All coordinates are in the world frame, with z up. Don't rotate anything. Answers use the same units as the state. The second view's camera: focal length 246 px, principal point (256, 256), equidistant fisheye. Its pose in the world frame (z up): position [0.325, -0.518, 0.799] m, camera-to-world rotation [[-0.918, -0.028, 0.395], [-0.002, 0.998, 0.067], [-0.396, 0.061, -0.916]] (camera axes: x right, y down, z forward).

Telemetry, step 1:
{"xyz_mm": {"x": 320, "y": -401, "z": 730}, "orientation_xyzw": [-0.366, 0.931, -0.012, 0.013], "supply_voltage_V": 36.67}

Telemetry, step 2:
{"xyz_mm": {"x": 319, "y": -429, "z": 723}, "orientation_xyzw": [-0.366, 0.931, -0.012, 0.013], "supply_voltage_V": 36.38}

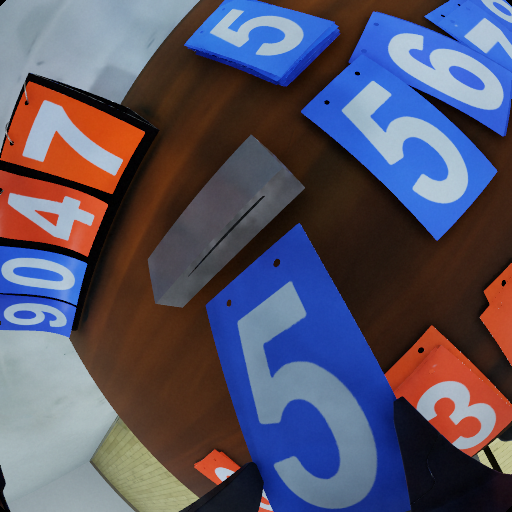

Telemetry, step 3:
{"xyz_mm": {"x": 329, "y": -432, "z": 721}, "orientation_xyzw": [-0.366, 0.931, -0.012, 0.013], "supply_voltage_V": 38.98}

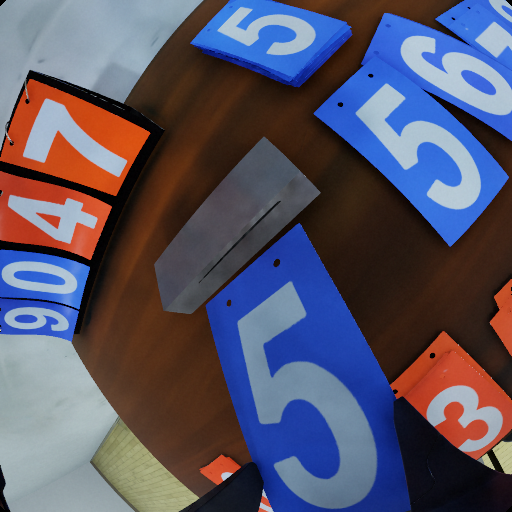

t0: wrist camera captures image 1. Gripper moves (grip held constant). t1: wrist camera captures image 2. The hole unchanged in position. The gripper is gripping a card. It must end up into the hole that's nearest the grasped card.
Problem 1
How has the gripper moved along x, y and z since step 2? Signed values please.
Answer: {"x": 10, "y": -3, "z": -2}
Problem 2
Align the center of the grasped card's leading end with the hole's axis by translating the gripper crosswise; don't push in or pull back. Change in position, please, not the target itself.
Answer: {"x": 1, "y": 2, "z": -3}
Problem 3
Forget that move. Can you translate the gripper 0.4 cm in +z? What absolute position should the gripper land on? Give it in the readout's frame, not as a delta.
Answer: {"x": 329, "y": -432, "z": 725}
